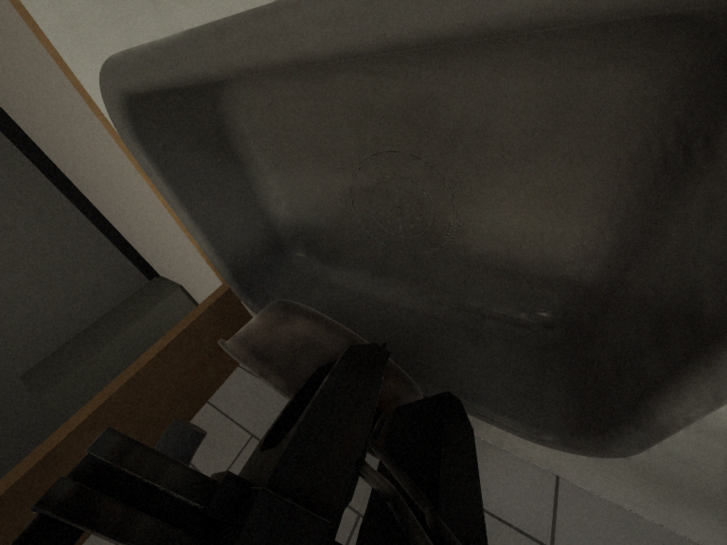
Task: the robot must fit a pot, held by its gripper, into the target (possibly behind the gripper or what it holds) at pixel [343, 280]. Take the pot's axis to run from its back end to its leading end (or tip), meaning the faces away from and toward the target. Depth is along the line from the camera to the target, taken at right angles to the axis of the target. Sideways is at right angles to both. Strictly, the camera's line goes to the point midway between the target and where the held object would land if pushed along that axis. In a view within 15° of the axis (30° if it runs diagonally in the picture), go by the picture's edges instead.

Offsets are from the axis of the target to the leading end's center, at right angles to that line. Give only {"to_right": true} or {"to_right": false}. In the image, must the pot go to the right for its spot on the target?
{"to_right": false}
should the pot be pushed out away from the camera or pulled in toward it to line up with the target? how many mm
pulled in toward the camera, 26 mm
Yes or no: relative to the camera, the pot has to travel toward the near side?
Yes
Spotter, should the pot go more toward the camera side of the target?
Yes
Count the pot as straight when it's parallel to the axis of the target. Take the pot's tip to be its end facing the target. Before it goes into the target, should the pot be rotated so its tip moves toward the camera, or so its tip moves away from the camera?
It should be rotated so its tip moves away from the camera.
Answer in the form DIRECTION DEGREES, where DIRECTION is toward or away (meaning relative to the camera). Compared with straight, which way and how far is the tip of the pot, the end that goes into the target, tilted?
toward 12
